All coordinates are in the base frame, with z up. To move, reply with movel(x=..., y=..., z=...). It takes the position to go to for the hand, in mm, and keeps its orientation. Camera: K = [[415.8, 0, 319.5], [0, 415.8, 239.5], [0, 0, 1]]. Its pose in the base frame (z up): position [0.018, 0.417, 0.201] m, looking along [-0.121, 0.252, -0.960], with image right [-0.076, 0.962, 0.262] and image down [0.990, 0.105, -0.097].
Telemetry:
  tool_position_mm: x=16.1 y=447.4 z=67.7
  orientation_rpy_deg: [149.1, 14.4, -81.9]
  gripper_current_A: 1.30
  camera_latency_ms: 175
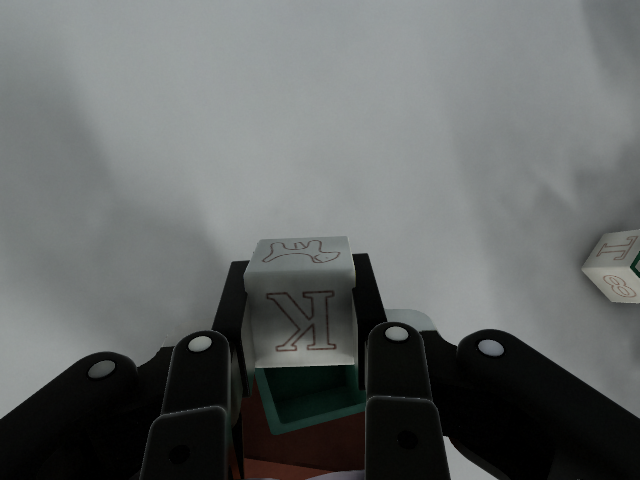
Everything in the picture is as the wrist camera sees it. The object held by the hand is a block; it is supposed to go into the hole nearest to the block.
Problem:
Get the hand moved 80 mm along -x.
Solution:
movel(x=-63.9, y=447.4, z=67.7)
